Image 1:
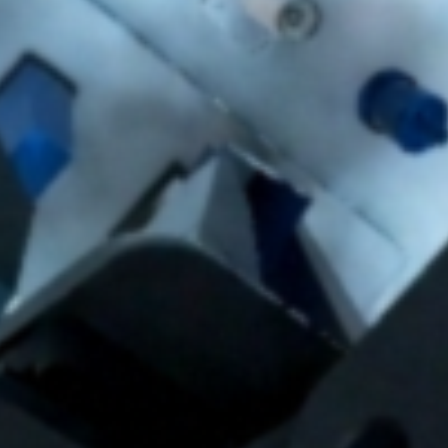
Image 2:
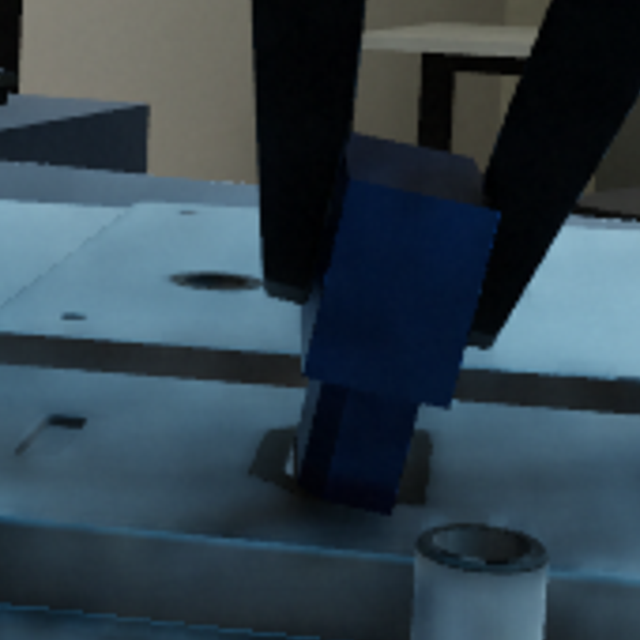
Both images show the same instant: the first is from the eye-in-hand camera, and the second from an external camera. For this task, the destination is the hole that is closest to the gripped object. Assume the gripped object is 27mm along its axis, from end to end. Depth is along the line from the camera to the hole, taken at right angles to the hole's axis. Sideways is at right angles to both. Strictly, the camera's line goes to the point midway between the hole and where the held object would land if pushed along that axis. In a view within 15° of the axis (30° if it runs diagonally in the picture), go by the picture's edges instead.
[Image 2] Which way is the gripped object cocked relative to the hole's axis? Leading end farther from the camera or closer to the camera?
Farther
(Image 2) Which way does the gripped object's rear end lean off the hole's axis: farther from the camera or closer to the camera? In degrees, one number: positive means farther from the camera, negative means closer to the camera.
-4
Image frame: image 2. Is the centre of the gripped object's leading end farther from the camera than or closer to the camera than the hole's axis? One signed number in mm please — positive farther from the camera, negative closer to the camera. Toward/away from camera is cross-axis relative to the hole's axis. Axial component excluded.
-10
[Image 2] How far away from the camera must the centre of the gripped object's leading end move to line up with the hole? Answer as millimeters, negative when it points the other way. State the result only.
10
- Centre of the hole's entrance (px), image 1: (161, 228)
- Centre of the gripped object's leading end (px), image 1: (200, 190)
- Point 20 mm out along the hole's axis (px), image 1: (204, 282)
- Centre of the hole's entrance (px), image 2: (343, 458)
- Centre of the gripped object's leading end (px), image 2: (341, 468)
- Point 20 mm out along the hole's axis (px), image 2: (354, 240)
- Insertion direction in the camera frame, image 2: [-0.03, 0.99, 0.13]
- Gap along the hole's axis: 2 mm
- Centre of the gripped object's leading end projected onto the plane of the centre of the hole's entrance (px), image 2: (340, 491)
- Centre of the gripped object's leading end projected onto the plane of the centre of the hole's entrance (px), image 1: (195, 186)
